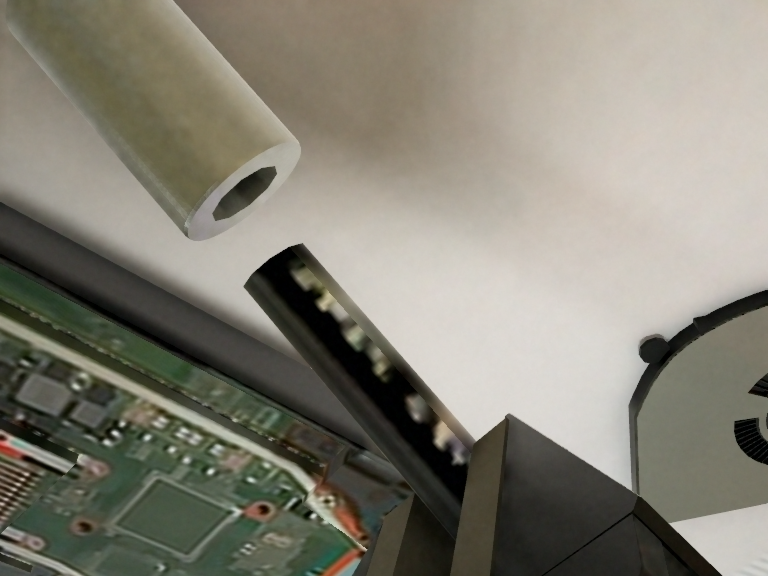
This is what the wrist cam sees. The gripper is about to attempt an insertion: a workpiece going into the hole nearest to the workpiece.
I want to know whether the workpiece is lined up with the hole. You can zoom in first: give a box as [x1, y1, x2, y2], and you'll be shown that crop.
[60, 140, 440, 520]
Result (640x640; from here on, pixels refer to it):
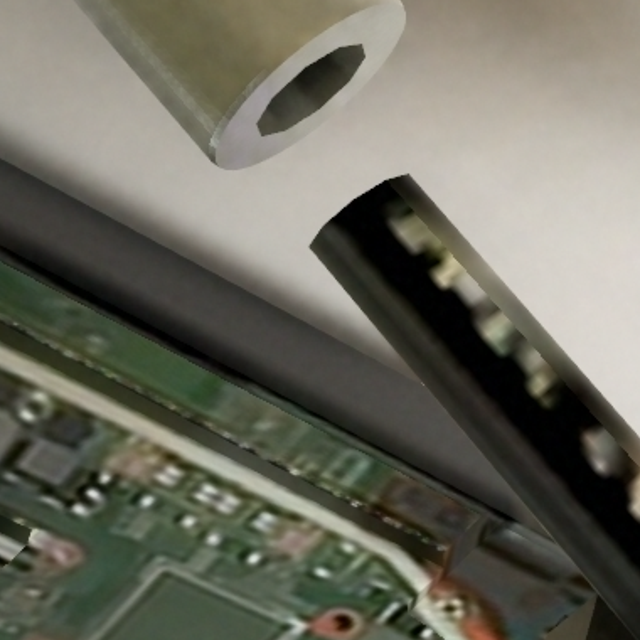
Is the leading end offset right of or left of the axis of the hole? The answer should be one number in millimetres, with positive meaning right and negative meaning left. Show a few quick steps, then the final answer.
Leading end at [359, 210], hole at [313, 88]
Gap along the axis ≈ 10.9 mm
Pushed straight in, it lands at [272, 110]
Its miss has a component of 44.6 px left
Scale that way ≈ 12.3 px/mm
Offset = 44.6 / 12.3 = 3.6 mm
So: -3.6
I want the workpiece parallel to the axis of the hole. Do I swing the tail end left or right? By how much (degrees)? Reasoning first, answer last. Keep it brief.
Leading end at [359, 210]
20 mm back along its center line: [523, 401]
If it were straight, that would be at [524, 400]
The difference has a component of 1.1 px left
At about 12.81 px/mm, that's 1.1 / 12.81 = 0.1 mm
Its tail end leans asin(0.1 / 20) = 0° that way
So: 0°
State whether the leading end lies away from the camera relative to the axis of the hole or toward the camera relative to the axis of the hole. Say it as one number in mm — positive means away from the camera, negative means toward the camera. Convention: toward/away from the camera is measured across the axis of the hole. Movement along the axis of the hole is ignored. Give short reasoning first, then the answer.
Leading end at [359, 210], hole at [313, 88]
Gap along the axis ≈ 10.9 mm
Pushed straight in, it lands at [272, 110]
Its miss has a component of 9.7 px toward the camera
Scale that way ≈ 3.67 px/mm
Offset = 9.7 / 3.67 = 2.6 mm
So: -2.6
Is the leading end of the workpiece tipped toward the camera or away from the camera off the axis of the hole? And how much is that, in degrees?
toward, 1°
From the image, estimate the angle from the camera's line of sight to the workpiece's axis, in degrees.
79°
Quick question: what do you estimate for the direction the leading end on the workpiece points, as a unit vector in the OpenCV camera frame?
[-0.66, -0.75, 0.09]
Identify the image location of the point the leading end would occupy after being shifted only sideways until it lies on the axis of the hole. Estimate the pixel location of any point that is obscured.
[398, 186]
